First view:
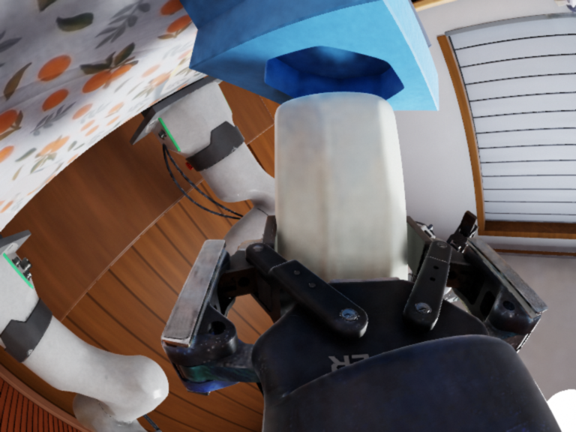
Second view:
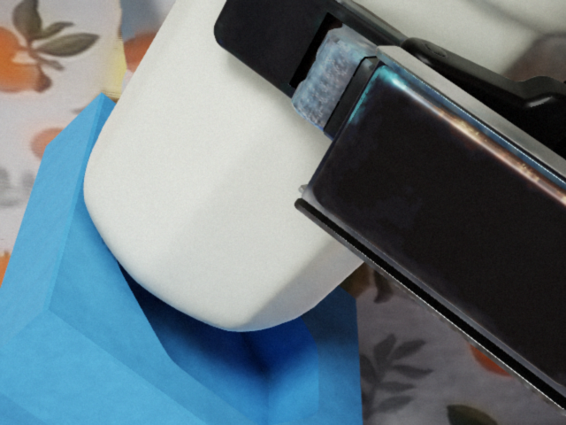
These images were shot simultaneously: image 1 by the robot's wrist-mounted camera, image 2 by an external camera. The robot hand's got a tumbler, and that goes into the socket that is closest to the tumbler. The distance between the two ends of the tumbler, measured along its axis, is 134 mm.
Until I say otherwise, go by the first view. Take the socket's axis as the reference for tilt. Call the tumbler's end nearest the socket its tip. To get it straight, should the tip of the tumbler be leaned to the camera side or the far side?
Lean it 7° to the far side.
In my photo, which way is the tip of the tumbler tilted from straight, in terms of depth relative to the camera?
Toward the camera
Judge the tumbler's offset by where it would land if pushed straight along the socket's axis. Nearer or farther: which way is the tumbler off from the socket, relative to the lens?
Farther
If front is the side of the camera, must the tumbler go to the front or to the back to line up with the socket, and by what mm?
To the front, 19 mm.
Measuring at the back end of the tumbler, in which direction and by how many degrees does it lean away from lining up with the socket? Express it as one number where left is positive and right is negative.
-9°
